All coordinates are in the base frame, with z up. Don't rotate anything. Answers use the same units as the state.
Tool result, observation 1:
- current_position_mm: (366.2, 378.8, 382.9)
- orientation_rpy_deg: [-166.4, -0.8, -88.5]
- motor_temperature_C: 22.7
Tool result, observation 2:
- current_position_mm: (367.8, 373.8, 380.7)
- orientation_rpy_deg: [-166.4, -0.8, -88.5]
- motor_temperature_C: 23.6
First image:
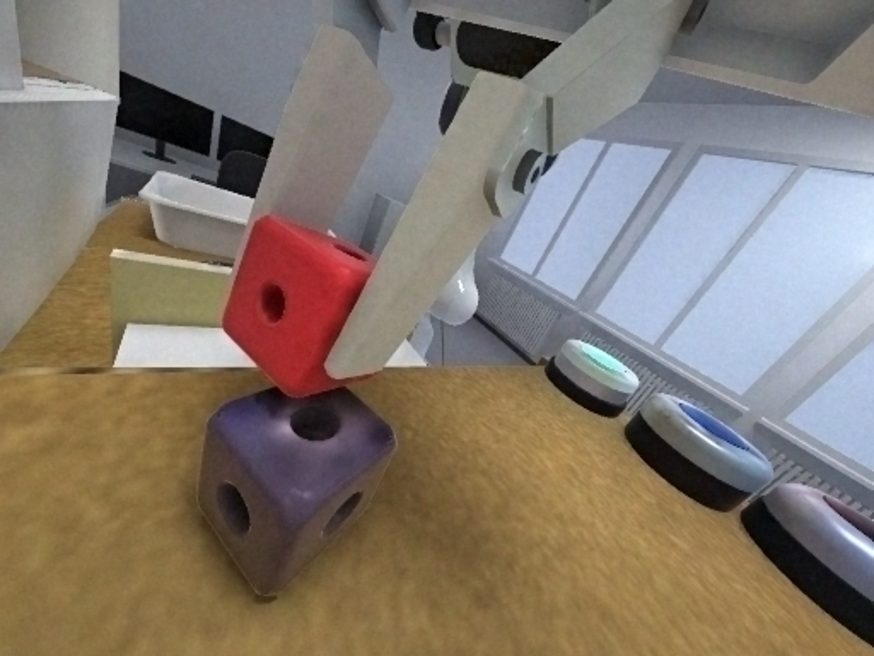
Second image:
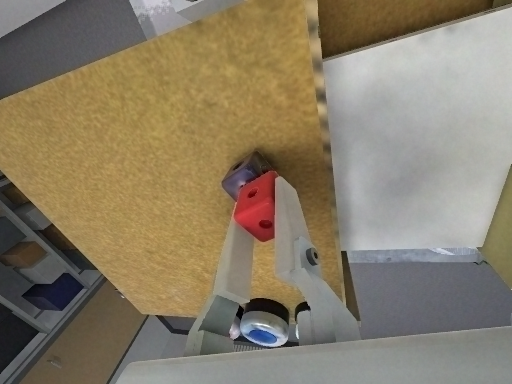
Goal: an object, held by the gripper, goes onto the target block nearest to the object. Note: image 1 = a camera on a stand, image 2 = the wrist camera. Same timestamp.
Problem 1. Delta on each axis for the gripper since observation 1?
(1.6, -5.0, -2.2)
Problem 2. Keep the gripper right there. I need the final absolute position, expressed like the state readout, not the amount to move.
(367.8, 373.8, 380.7)
